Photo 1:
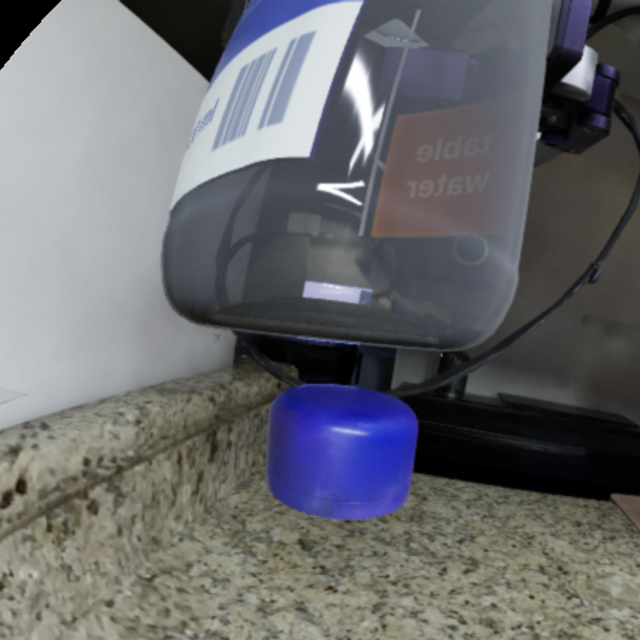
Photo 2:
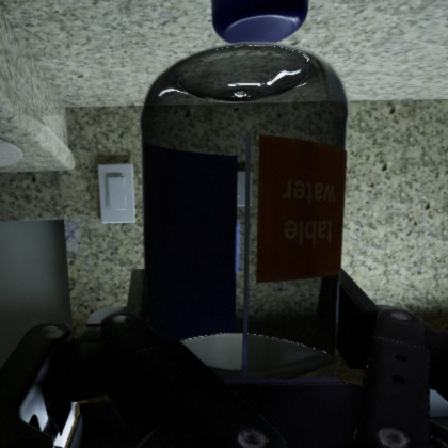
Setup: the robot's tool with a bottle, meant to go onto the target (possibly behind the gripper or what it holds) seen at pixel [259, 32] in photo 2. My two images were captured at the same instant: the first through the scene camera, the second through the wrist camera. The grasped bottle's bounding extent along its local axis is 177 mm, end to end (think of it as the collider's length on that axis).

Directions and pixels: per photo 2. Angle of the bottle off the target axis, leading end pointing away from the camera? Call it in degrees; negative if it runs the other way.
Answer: 1
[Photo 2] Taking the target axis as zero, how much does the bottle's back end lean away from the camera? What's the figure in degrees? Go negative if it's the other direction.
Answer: -1
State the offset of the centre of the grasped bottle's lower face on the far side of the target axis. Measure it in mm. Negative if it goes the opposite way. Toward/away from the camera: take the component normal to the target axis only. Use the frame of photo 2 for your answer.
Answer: 1.8
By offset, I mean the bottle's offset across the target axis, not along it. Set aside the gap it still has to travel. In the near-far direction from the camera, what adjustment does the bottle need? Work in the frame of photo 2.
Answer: Move it nearer the camera.
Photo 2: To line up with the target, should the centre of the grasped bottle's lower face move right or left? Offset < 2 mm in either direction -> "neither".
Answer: right
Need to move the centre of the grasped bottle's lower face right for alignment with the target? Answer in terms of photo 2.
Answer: yes
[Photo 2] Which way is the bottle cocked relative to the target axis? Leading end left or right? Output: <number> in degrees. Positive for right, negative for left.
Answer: 1
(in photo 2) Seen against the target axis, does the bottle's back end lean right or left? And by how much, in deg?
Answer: 1 degree left
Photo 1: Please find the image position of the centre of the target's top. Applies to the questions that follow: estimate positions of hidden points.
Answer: (346, 395)
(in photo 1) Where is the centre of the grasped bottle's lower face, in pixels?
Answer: (325, 333)
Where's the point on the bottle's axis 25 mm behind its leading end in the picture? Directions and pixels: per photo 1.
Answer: (346, 206)
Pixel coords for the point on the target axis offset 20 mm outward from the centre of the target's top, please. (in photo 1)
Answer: (361, 295)
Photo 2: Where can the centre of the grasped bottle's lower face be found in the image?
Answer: (241, 74)
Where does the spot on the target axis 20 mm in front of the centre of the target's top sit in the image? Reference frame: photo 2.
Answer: (259, 97)
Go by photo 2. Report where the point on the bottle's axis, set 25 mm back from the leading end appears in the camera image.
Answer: (240, 151)
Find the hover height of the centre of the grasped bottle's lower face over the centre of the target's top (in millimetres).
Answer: 11.7
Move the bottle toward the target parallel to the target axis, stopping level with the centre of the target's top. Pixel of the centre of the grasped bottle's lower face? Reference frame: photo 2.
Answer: (241, 36)
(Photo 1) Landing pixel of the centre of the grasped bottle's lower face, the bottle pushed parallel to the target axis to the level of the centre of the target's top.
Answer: (317, 393)
